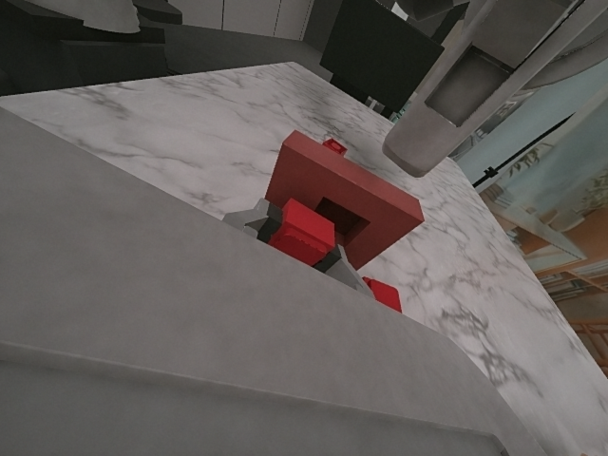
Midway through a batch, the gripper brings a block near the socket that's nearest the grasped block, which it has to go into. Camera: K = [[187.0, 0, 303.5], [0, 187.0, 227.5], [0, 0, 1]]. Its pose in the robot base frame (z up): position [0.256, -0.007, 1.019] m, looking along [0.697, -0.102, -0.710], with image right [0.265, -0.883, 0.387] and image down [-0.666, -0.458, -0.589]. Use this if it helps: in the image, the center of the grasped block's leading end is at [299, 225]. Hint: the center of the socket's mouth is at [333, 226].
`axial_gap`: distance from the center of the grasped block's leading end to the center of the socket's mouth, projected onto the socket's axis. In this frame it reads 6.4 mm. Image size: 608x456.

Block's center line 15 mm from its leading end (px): [296, 243]
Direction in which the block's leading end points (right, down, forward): [0.09, -0.71, 0.70]
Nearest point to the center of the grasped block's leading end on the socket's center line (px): [332, 232]
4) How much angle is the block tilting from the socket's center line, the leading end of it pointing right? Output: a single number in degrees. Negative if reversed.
-10
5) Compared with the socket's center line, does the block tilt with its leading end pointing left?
Yes
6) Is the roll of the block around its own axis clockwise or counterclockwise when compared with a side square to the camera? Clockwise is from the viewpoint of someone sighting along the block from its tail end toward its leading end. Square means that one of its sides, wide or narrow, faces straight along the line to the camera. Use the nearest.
Clockwise
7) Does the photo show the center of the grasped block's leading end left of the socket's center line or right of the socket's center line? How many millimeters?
Left, 21.3 mm
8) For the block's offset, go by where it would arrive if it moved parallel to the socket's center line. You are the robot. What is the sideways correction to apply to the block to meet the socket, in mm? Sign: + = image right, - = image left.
+21.3 mm
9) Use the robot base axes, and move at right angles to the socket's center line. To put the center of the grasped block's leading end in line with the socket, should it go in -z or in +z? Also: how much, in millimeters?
+z, 8.2 mm
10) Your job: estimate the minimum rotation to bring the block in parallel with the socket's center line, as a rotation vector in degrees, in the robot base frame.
[0, -3, -10]
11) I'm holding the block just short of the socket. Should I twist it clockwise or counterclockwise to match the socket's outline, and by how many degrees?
Counterclockwise, 11 degrees.
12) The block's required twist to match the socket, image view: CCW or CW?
CCW
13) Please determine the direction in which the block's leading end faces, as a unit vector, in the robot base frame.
[0.98, 0.17, -0.05]
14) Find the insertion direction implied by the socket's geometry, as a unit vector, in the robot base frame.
[1.00, 0.00, 0.00]
